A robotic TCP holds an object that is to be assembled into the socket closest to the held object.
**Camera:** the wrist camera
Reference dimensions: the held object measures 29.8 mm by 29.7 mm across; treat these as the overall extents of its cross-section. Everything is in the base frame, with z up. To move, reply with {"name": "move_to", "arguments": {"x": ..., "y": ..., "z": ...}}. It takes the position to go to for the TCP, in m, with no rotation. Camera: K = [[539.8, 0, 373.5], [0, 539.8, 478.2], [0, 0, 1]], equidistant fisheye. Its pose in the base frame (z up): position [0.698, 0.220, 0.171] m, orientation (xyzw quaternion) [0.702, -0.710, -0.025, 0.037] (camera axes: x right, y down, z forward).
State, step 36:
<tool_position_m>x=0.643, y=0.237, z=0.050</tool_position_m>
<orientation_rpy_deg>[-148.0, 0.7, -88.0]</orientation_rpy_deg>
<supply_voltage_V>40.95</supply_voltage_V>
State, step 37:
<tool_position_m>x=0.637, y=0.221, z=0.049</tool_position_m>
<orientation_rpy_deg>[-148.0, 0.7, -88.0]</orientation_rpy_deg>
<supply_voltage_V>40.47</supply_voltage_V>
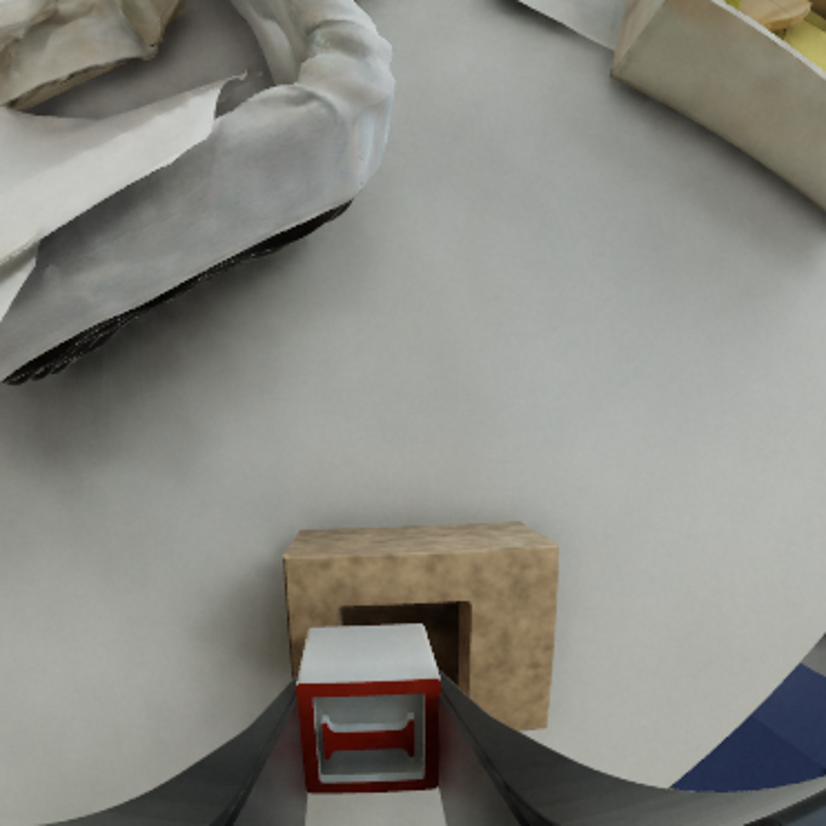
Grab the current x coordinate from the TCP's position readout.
0.637
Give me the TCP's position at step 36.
x=0.643, y=0.237, z=0.050
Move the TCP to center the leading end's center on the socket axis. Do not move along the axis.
{"name": "move_to", "arguments": {"x": 0.639, "y": 0.211, "z": 0.049}}
